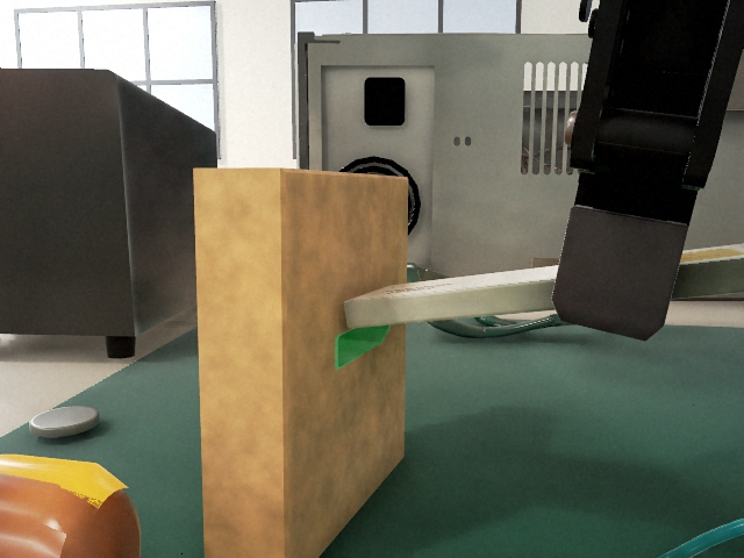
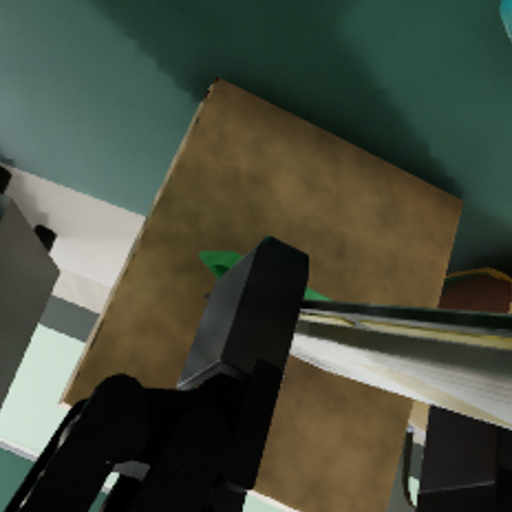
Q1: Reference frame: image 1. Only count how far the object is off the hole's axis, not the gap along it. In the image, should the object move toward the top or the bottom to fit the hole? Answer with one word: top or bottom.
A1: bottom

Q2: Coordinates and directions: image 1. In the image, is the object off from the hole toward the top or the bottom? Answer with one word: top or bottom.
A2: top

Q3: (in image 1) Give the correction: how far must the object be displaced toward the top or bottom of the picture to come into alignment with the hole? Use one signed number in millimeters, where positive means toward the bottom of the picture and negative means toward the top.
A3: +7.9 mm

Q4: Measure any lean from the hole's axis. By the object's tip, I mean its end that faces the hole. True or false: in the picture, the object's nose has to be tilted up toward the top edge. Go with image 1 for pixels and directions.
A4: True

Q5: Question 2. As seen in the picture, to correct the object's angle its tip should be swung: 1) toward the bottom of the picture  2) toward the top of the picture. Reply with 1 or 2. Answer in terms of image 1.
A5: 2

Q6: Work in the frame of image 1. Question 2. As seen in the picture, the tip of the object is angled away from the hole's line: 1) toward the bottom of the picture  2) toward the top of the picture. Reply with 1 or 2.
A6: 1

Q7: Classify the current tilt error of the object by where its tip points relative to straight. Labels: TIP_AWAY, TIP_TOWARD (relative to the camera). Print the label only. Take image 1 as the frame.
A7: TIP_AWAY

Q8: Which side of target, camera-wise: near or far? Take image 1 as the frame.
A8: Near.
